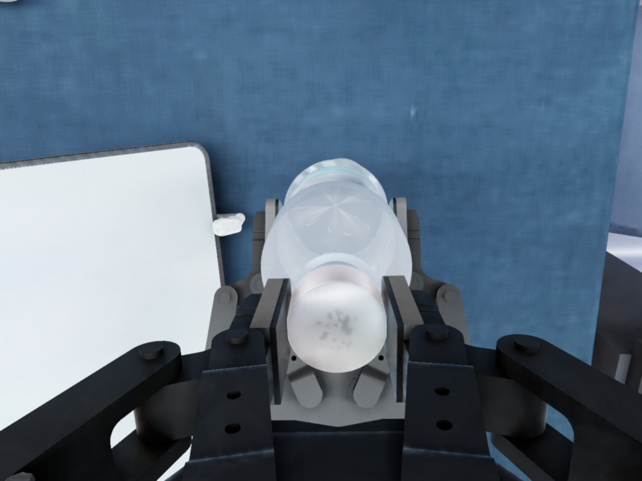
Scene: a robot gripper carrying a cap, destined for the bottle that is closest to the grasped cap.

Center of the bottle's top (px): [336, 294]
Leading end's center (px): [336, 308]
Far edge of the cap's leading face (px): [336, 349]
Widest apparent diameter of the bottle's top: 87 px
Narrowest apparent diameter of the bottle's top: 80 px
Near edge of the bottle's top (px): [335, 252]
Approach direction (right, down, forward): [0.03, -0.30, 0.96]
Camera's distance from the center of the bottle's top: 18.0 cm
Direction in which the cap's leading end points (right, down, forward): [0.02, -0.29, 0.96]
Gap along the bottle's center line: 17.9 mm
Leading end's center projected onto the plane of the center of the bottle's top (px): [336, 286]
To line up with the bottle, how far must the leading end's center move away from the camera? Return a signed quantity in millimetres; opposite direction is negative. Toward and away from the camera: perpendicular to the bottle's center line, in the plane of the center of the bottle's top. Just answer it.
2.8
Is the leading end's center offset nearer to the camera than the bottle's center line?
Yes
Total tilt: 1°
